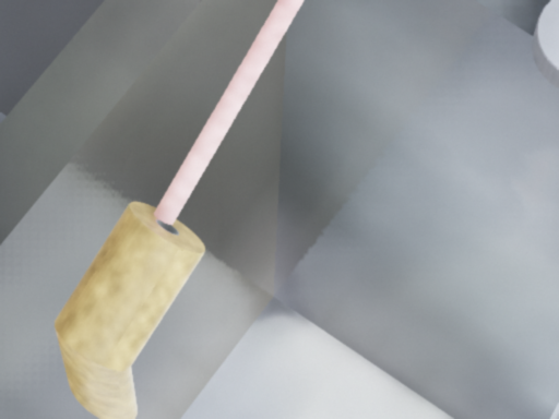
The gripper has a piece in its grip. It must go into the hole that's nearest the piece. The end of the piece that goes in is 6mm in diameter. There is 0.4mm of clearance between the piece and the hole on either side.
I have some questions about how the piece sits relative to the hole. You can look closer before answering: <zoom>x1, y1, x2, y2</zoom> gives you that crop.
<zoom>110, 140, 230, 260</zoom>
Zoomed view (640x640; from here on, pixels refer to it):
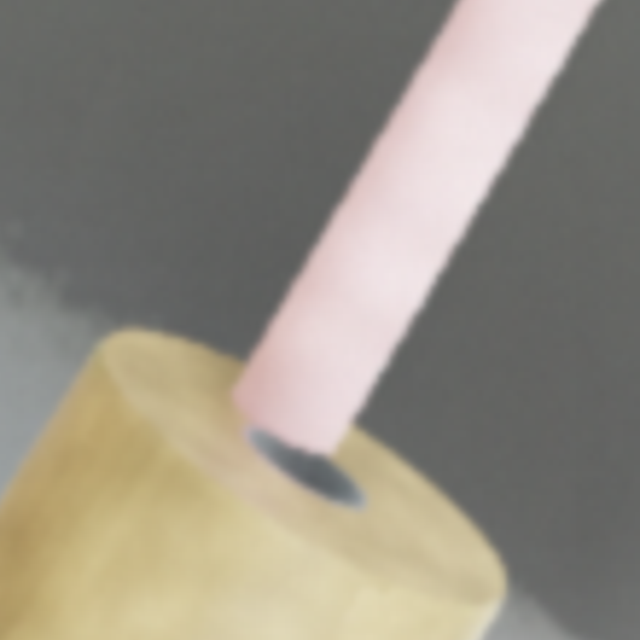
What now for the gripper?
Tilt the piece's back end 2 deg right, pivoting on its leading end. Shift the piece 2.2 mm right and 2.4 mm closer to the camera. Then slide it straight in.
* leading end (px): (282, 422)
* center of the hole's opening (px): (305, 466)
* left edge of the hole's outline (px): (248, 430)
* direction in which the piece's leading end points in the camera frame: [-0.50, 0.83, 0.23]
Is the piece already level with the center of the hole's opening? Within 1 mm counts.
yes
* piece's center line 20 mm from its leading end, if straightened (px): (490, 97)
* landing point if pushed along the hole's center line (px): (275, 432)
